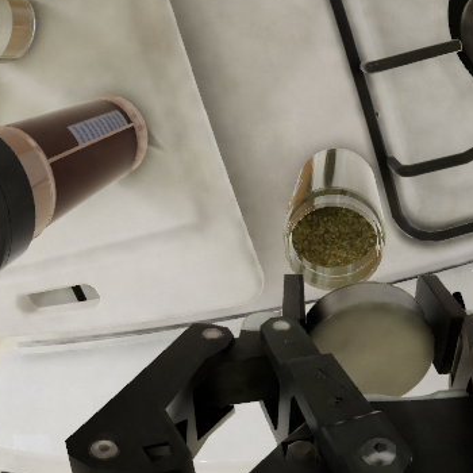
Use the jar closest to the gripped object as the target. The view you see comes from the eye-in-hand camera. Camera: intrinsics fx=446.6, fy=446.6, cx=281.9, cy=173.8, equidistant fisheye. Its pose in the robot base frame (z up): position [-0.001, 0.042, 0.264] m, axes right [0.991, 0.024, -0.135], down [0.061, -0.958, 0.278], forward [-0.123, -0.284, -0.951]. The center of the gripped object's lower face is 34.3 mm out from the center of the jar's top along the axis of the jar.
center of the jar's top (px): (333, 249)
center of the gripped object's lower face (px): (363, 336)
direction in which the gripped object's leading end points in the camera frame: [0.03, -0.24, 0.97]
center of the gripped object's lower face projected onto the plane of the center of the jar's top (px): (361, 288)
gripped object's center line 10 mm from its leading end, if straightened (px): (364, 354)
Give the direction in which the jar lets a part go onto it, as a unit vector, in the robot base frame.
[0.00, 0.00, -1.00]
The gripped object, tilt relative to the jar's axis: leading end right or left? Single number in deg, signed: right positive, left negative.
-6
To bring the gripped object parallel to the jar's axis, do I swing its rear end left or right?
left
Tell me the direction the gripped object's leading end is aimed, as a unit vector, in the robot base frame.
[-0.10, -0.04, -0.99]
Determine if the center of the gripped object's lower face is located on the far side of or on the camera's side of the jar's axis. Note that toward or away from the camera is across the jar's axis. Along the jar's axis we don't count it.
far side
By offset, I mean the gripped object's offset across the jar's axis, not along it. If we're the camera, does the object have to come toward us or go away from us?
toward us
